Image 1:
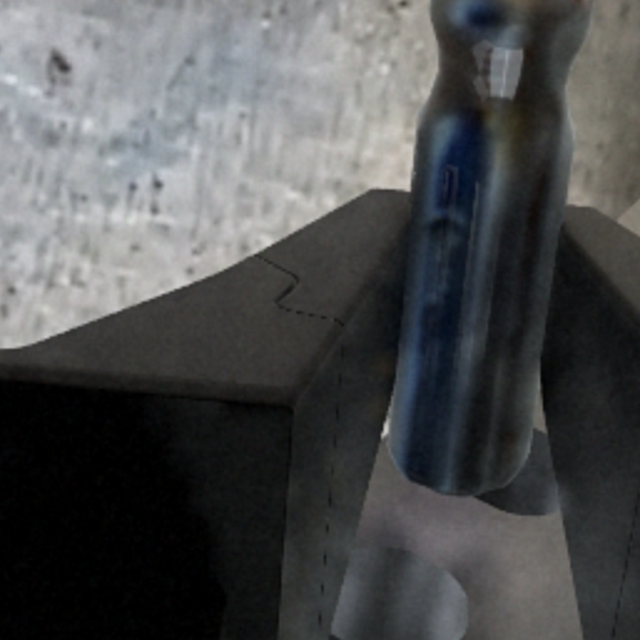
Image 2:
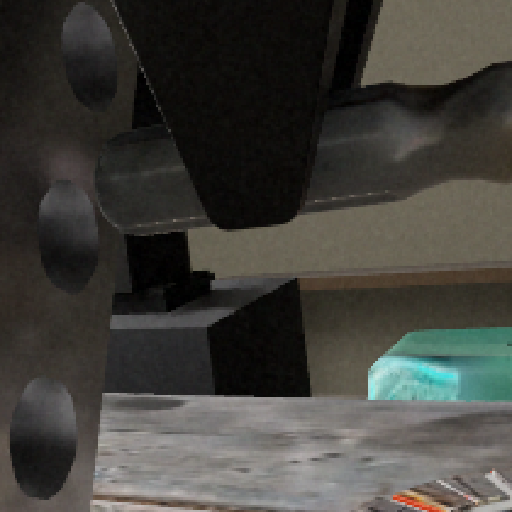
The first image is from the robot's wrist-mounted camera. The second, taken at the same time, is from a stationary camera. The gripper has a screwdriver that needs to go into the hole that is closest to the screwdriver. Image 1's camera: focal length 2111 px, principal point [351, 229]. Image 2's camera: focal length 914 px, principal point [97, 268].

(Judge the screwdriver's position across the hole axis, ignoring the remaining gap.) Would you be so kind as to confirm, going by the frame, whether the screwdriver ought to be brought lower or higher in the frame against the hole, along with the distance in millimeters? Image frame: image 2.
Lower, 7 mm

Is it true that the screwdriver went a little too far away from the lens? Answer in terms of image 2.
Yes

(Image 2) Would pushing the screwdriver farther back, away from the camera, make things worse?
Yes

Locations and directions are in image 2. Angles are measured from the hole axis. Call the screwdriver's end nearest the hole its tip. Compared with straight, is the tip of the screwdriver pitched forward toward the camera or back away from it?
The tip is pitched forward toward the camera.

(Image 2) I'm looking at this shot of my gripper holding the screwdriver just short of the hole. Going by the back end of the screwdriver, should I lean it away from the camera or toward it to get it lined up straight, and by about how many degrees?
Toward the camera, 6°
